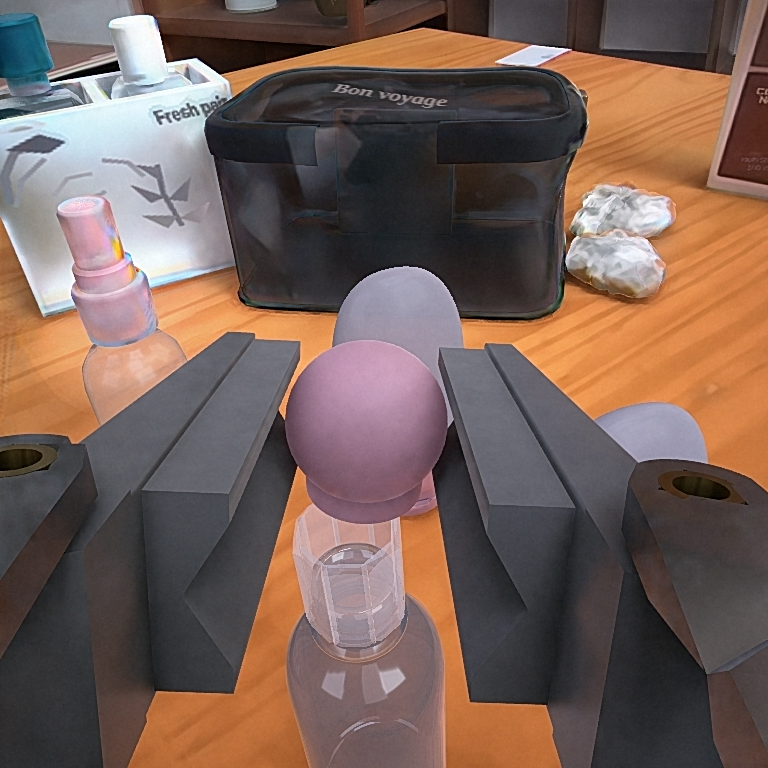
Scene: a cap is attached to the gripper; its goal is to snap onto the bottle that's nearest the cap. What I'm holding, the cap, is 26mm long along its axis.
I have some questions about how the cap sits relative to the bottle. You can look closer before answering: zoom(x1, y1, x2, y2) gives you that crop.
zoom(190, 220, 570, 600)
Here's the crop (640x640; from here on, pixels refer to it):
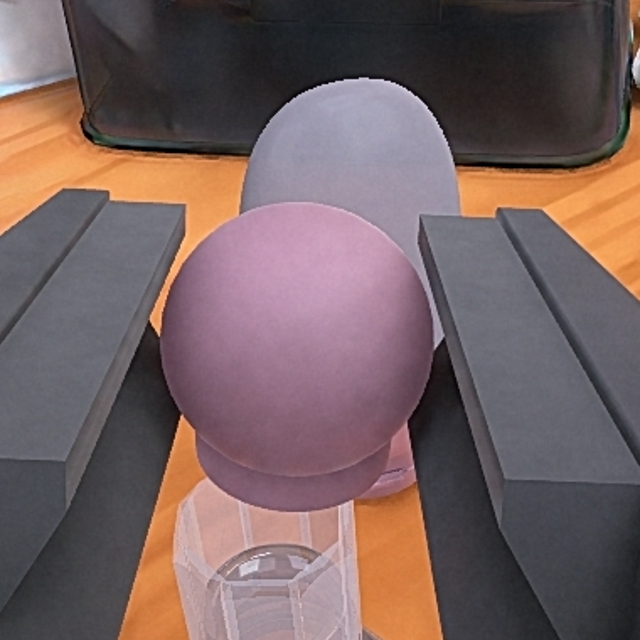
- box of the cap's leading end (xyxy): [195, 384, 389, 513]
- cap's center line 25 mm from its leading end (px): x=302, y=227
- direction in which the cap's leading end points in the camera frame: [-0.05, 0.84, 0.54]
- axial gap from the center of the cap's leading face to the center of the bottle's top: 4.9 mm
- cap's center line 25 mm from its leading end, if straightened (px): x=270, y=239
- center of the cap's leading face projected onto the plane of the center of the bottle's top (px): x=296, y=478
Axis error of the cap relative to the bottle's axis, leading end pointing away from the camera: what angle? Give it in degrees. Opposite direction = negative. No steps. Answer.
-3
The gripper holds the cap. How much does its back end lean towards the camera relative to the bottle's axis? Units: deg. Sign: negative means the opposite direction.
-3
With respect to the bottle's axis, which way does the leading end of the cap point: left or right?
left
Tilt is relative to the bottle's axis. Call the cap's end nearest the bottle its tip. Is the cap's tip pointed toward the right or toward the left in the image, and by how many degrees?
Toward the left, 7°
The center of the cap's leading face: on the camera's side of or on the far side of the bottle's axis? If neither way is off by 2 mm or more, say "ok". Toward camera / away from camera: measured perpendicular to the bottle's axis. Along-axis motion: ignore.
far side
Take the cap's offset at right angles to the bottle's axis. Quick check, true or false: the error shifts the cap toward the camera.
False
